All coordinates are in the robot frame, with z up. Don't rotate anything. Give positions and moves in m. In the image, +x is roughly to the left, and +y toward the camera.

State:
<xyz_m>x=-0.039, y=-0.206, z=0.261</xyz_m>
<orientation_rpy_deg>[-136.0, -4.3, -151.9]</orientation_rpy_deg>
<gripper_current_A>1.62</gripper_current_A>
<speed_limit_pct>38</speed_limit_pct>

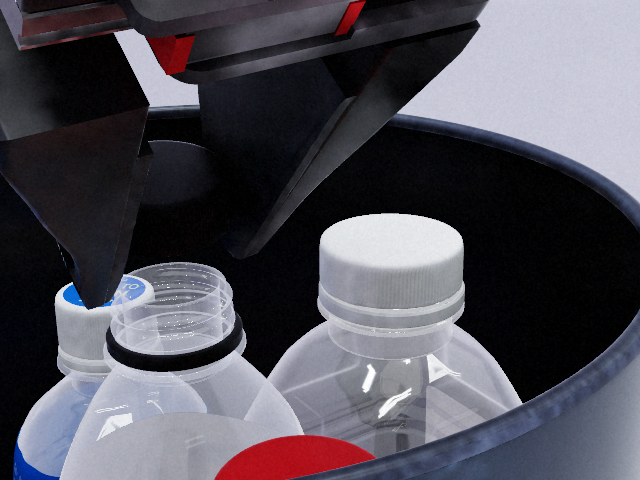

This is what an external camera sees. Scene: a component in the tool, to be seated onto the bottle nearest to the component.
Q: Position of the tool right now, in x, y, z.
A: x=-0.039, y=-0.206, z=0.261

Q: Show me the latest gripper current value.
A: 1.62 A
